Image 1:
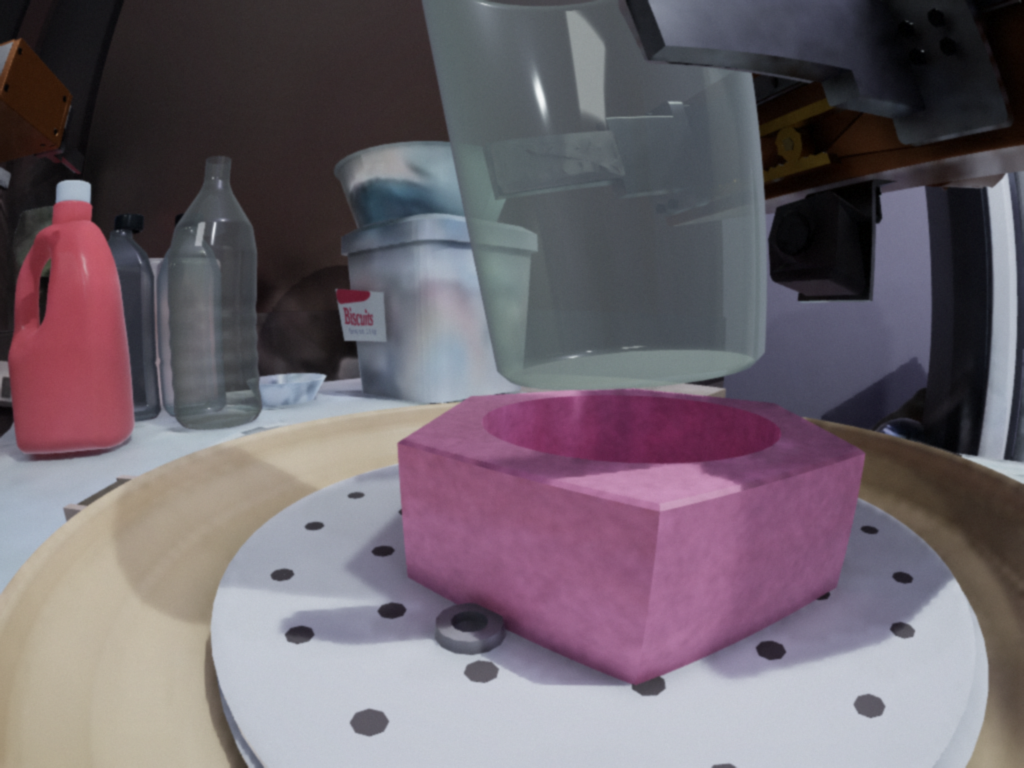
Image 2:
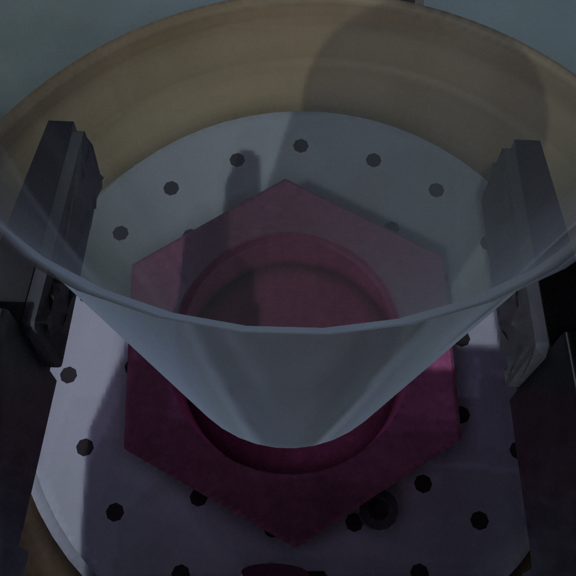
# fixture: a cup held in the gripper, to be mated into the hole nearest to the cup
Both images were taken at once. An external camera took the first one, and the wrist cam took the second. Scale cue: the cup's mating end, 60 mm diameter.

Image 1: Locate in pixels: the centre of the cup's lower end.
[631, 366]
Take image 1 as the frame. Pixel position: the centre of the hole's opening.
[631, 419]
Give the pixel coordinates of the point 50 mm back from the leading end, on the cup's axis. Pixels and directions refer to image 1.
[604, 133]
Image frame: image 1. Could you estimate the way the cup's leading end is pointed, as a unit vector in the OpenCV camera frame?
[0.11, 0.98, 0.16]
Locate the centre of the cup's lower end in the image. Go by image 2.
[288, 335]
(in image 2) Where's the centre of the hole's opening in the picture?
[289, 347]
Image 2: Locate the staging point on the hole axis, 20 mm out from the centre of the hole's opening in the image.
[288, 329]
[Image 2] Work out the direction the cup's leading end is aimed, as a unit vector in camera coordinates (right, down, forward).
[0.00, 0.40, 0.92]
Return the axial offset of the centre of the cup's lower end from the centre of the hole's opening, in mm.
11.4 mm
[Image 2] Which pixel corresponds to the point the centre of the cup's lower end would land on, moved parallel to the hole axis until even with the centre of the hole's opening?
[289, 345]
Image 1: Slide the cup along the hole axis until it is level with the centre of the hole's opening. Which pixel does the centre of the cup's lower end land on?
[629, 419]
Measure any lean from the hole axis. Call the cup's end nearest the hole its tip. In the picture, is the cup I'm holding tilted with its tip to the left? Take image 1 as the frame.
No
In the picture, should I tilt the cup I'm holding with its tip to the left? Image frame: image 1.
Yes
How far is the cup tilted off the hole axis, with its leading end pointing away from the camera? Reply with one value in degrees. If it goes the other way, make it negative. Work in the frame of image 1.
2.7
